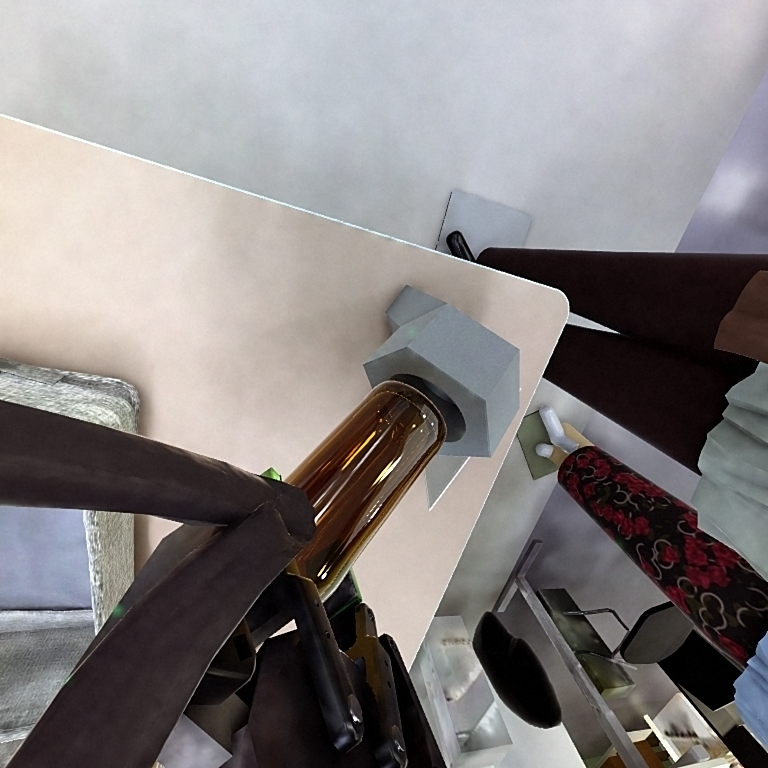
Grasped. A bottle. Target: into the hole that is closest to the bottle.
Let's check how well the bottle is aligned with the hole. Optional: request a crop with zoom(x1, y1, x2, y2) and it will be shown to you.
zoom(280, 300, 520, 540)
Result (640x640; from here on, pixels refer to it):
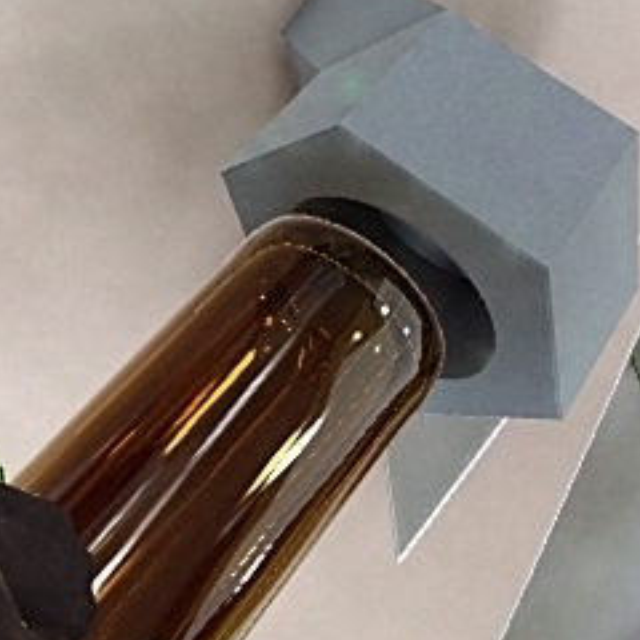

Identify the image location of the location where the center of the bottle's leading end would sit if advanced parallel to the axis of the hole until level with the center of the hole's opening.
(360, 286)

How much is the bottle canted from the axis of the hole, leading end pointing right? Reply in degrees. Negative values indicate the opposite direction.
2

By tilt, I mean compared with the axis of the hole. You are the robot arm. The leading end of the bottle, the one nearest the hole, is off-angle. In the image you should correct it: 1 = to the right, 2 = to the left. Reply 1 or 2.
2

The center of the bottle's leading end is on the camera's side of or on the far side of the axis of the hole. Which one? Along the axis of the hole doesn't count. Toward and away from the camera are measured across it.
far side

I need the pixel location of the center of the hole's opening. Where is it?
(382, 292)

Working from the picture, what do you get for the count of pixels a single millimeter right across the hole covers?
4.4

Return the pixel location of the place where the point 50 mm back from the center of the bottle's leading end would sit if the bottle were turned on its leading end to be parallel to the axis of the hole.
(220, 460)

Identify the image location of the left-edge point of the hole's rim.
(285, 216)

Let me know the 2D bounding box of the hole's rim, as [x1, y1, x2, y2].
[282, 196, 494, 379]

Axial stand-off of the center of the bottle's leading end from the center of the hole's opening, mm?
2 mm

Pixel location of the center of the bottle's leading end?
(354, 293)

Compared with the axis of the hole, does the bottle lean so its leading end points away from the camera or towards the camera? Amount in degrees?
towards, 2°

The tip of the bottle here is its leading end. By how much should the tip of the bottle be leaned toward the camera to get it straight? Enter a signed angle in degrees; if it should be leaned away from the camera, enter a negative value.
-2°

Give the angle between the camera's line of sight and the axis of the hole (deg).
60°

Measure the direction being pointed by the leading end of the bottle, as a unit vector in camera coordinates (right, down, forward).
[0.62, -0.64, 0.46]
